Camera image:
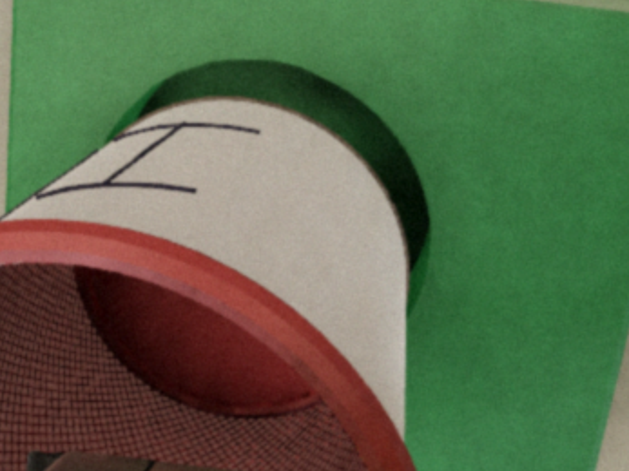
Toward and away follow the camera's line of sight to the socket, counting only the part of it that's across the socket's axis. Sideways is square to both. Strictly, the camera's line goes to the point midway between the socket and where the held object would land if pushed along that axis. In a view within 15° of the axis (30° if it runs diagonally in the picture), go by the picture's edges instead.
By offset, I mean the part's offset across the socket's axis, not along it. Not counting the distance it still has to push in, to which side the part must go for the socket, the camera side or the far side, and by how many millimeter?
To the camera side, 4.1 mm.

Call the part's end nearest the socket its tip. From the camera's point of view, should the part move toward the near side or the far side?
Toward the near side.
